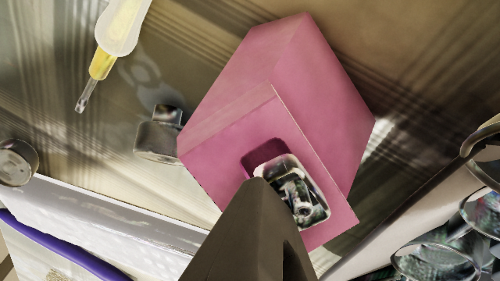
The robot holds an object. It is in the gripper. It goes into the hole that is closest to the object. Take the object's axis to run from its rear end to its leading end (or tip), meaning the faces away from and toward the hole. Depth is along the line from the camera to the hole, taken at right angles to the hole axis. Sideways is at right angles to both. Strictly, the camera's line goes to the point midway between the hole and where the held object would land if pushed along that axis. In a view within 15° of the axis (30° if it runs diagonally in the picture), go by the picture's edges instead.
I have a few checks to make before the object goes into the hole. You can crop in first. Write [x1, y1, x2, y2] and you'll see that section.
[210, 120, 360, 270]
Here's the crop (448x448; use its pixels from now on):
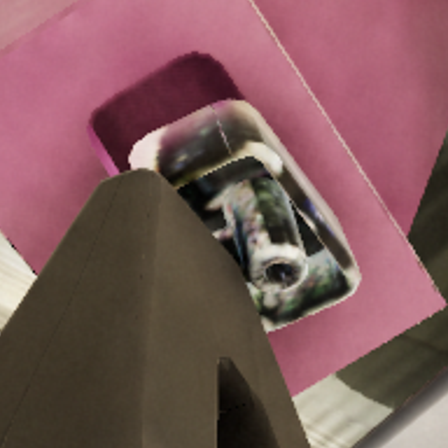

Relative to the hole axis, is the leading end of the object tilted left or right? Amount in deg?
right, 7°

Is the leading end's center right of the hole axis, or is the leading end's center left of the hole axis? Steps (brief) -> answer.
Leading end at (235, 187), hole at (199, 171)
Gap along the axis ≈ 4.1 mm
Pushed straight in, it lands at (224, 163)
Its miss has a component of 26.8 px right
Scale that way ≈ 12.26 px/mm
Offset = 26.8 / 12.26 = 2.2 mm
=> right

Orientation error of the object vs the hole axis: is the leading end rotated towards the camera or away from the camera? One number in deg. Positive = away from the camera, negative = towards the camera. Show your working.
Leading end at (235, 187)
10 mm back along its center line: (256, 277)
If it were straight, that would be at (265, 255)
The difference has a component of 18.8 px away from the camera
At about 11.19 px/mm, that's 18.8 / 11.19 = 1.7 mm
Its rear end leans asin(1.7 / 10) = 10° that way, so its leading end points towards the camera
=> -10

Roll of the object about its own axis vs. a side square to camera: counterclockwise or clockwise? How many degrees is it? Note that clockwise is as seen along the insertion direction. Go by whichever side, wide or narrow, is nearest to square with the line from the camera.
counterclockwise, 18°

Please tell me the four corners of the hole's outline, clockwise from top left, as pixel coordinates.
(67, 124), (204, 38), (323, 215), (194, 294)

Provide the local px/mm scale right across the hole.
12.3

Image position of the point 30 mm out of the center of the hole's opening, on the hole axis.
(291, 399)

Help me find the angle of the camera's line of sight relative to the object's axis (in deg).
43°

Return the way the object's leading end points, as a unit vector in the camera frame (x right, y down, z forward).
[-0.10, -0.60, 0.80]
